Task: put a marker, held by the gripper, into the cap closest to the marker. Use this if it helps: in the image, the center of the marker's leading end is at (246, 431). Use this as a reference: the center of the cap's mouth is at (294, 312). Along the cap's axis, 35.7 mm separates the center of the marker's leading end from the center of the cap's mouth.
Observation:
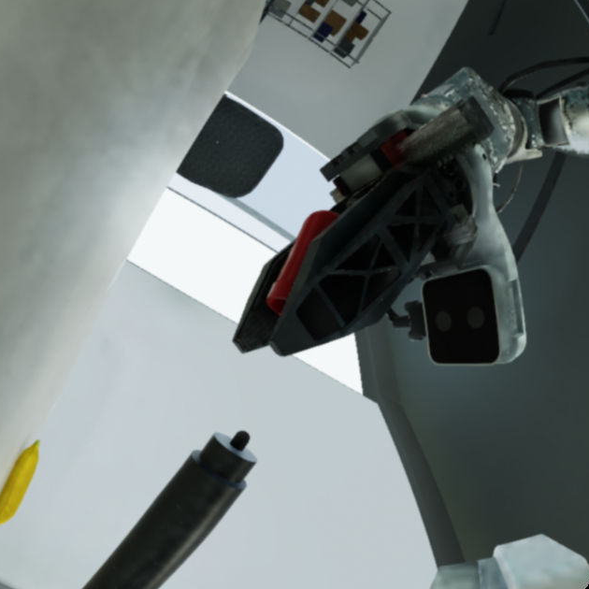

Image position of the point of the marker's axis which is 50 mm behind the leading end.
(150, 555)
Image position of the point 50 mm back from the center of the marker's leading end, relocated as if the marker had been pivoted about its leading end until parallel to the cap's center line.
(161, 574)
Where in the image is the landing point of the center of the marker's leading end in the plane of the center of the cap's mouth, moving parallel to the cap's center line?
(301, 315)
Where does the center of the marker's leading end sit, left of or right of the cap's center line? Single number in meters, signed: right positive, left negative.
0.0021
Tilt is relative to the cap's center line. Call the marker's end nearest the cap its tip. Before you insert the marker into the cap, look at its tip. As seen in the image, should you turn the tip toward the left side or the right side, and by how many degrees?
The left side, 7 degrees
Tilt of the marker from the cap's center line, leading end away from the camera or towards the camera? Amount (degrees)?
Towards, 7 degrees
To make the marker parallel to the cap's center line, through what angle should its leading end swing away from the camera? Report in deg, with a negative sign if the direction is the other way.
7
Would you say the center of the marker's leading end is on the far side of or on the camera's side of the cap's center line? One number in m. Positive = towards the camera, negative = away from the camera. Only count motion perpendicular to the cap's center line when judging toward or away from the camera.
0.0004
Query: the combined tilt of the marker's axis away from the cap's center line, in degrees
10 degrees
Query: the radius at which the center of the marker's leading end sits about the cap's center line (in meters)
0.0022 m
